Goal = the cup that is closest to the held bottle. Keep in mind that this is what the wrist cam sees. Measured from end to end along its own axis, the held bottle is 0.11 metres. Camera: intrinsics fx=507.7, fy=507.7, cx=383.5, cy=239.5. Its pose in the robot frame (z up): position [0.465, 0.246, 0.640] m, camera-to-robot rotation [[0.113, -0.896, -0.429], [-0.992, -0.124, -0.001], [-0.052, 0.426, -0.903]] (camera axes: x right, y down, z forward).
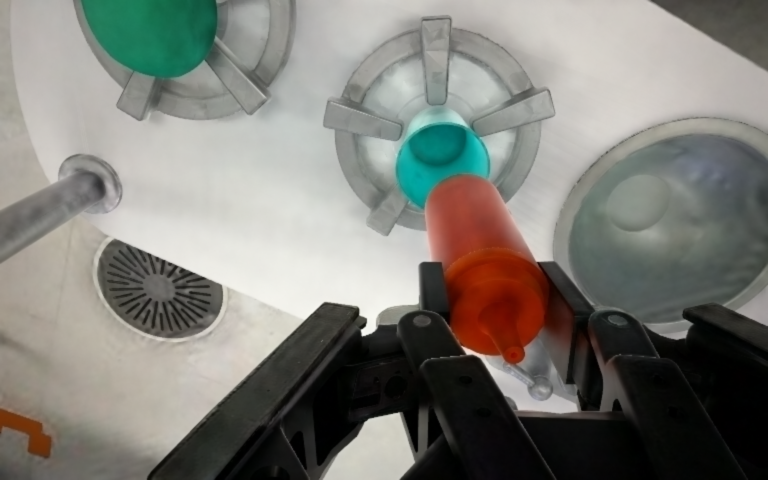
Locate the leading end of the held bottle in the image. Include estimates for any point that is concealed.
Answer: (462, 208)

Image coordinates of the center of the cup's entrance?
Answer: (442, 169)

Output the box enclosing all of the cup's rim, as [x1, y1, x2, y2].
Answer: [398, 125, 487, 210]

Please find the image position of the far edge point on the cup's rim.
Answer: (451, 210)

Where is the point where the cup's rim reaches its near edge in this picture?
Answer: (433, 125)

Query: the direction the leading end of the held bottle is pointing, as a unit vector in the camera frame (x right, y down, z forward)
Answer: [0.06, -0.45, 0.89]

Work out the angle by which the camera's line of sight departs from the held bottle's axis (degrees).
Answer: 24°

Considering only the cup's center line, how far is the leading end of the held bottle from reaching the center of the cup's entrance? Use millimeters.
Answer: 34.4 mm

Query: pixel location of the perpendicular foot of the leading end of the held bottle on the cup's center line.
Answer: (446, 192)

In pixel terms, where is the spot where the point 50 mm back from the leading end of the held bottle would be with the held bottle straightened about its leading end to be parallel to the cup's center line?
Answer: (474, 258)

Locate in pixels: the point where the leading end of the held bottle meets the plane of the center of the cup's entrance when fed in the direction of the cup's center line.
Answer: (457, 183)

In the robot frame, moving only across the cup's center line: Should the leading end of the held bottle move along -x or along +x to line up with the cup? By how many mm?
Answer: +x, 6.7 mm

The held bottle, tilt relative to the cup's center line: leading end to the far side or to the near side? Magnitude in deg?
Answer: near side, 2°

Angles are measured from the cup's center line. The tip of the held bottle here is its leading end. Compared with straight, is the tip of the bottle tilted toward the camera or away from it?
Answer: The tip is tilted 2° toward the camera.

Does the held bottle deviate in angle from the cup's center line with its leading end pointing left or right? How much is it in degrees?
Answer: right, 1°

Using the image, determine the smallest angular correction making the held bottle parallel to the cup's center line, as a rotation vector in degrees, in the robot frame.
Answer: [0, 2, 0]

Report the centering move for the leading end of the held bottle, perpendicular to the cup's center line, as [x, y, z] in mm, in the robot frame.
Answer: [6.7, 8.6, 0.0]

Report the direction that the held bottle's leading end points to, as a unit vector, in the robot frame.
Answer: [0.03, 0.00, -1.00]

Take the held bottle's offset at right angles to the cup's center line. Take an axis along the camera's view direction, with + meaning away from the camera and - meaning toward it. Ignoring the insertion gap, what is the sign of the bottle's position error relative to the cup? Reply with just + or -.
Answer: +

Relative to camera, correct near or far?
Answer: Near
